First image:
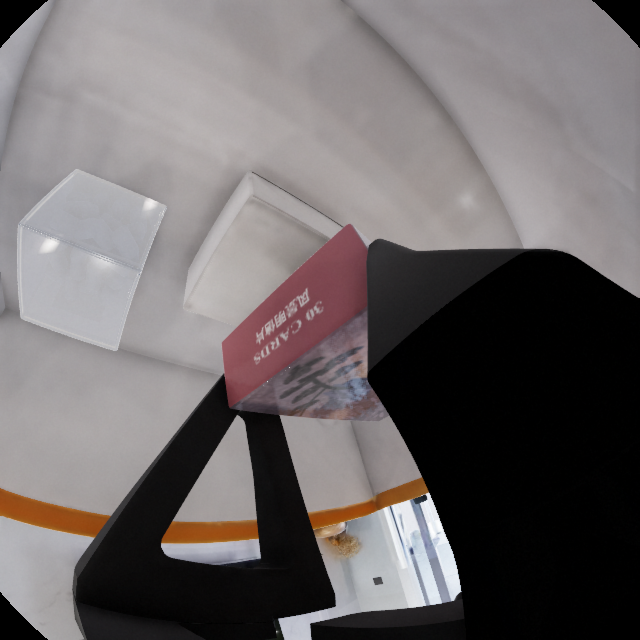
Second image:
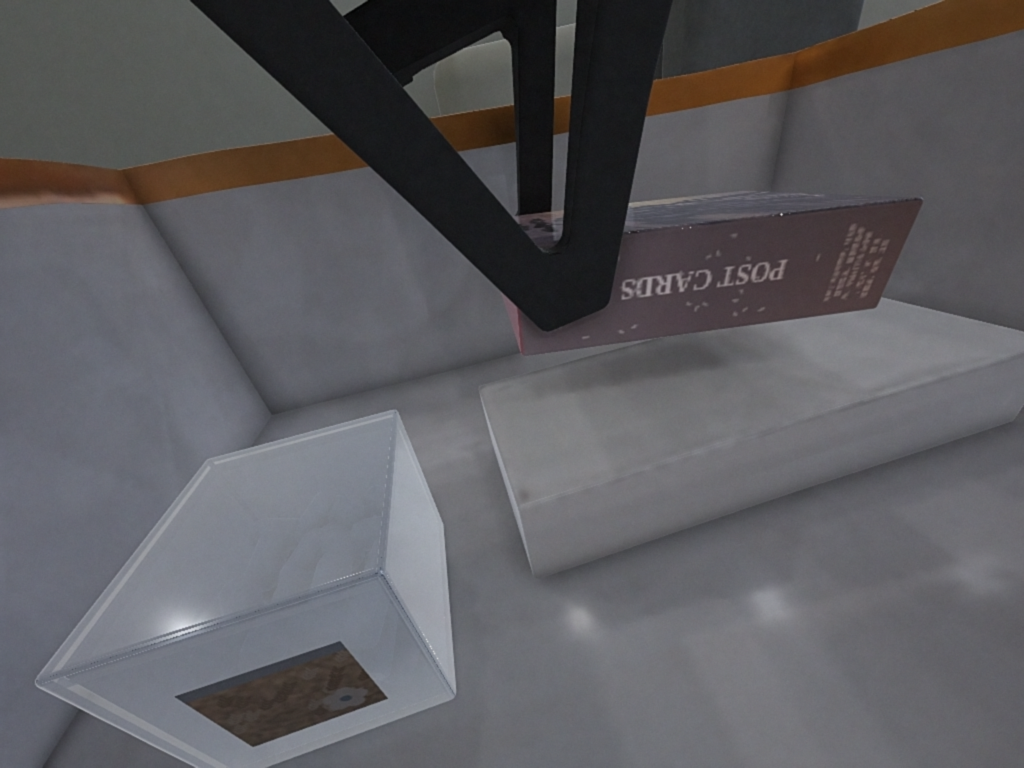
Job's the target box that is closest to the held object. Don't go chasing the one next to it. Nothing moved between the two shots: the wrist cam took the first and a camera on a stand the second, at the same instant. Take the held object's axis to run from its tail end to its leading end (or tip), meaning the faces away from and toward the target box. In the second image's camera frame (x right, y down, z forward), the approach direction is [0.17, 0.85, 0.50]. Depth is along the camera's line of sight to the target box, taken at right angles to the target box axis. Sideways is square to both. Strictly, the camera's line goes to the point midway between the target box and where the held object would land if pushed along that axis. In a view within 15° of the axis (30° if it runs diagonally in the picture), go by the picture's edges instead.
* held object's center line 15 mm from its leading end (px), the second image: (656, 244)
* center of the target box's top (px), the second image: (731, 364)
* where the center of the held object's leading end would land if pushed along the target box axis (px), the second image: (648, 365)
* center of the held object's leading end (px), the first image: (358, 331)

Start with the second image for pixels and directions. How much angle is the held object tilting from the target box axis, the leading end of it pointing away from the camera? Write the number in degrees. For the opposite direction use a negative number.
-2

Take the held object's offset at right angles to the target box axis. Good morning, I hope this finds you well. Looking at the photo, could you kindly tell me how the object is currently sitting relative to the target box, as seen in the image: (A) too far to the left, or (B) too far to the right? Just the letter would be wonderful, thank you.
A

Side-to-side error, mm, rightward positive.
-22.5 mm
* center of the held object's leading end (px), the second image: (650, 299)

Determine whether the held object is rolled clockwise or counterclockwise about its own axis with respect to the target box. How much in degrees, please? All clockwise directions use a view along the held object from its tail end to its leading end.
7° clockwise

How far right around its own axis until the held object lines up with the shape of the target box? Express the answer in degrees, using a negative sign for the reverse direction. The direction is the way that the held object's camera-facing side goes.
+7
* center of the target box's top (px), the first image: (355, 321)
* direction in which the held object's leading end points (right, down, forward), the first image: [-0.27, -0.77, 0.58]
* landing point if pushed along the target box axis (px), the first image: (342, 290)
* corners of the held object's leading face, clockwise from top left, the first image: (219, 341), (348, 219), (451, 323), (361, 381)
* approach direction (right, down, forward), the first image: [-0.23, -0.74, 0.63]
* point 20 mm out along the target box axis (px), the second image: (741, 299)
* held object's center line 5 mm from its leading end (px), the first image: (363, 342)
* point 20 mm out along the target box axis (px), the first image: (369, 355)

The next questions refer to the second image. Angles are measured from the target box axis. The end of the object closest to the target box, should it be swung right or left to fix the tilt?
It should be swung right.

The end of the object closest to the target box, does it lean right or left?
It leans left.

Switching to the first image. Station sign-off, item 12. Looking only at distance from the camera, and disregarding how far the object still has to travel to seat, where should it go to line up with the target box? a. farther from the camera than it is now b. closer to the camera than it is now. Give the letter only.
a
